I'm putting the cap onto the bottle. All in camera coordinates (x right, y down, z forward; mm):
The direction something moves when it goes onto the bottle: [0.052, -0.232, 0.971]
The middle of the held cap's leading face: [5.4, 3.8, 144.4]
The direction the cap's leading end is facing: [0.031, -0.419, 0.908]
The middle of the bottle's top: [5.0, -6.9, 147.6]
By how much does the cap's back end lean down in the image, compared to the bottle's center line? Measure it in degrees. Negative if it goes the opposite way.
11.3

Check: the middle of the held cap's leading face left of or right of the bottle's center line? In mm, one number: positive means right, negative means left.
0.7

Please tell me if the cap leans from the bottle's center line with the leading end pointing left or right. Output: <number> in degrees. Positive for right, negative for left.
-1.1

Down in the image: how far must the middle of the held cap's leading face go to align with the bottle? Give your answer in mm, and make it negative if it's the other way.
-9.6
